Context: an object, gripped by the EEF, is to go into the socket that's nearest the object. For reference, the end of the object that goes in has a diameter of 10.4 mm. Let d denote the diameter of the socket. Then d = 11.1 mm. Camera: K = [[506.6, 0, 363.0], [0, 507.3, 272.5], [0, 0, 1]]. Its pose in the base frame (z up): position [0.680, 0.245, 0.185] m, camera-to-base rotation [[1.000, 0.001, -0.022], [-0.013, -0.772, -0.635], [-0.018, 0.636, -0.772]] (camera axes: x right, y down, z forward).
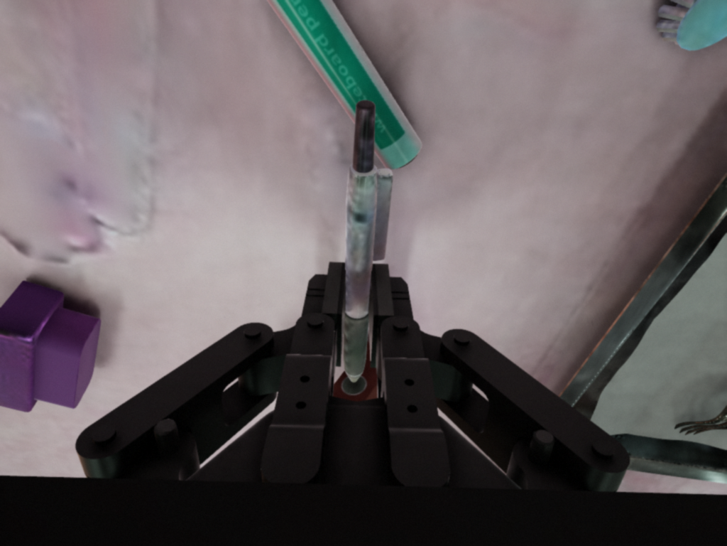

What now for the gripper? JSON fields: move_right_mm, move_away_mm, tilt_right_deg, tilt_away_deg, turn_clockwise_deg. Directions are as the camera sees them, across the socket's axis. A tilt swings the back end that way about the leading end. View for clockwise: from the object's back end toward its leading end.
{"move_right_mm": -0.4, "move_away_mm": 0.7, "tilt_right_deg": -7, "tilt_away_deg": 9, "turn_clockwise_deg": 0}

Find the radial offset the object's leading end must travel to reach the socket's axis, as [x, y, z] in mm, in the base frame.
[-0.5, -0.1, -0.6]

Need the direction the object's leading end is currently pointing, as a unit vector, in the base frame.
[-0.05, -0.99, -0.12]

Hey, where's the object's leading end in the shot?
(353, 379)

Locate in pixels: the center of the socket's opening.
(354, 384)

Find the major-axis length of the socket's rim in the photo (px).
23

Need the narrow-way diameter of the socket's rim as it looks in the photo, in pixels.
18

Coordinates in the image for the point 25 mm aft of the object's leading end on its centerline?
(354, 349)

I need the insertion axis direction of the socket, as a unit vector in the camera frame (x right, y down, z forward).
[0.12, 0.77, 0.63]

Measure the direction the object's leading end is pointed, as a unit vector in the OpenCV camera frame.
[-0.04, 0.69, 0.72]

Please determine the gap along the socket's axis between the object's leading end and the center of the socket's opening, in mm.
4.3

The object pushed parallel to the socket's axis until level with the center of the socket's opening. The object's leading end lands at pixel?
(354, 385)

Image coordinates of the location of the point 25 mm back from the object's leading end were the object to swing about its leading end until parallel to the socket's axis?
(346, 344)
